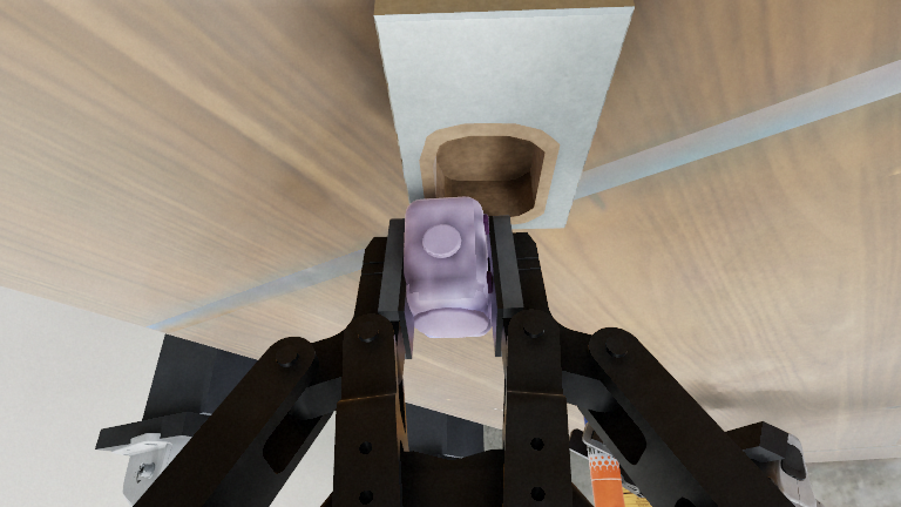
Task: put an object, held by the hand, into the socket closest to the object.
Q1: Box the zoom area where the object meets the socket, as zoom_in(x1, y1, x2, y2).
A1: zoom_in(290, 110, 570, 390)
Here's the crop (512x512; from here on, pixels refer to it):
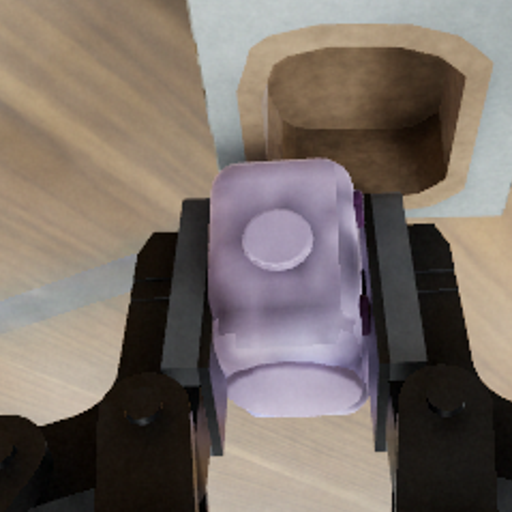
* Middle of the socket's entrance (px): [360, 130]
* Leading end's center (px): [290, 205]
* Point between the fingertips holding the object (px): [294, 262]
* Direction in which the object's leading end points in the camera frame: [-0.01, -0.87, 0.50]
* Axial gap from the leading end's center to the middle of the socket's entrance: 4 mm
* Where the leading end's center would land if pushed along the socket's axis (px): [290, 185]

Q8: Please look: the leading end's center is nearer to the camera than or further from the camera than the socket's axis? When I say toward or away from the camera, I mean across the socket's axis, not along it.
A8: Further

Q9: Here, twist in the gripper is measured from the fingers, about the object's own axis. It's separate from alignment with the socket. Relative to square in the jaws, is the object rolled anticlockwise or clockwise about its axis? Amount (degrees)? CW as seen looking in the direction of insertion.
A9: Anticlockwise, 6°

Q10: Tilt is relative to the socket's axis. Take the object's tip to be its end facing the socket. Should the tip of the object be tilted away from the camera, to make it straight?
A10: No

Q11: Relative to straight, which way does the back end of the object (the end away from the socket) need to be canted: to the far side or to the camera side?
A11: Far side

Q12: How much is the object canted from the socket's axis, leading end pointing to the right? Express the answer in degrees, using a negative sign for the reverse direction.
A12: 0
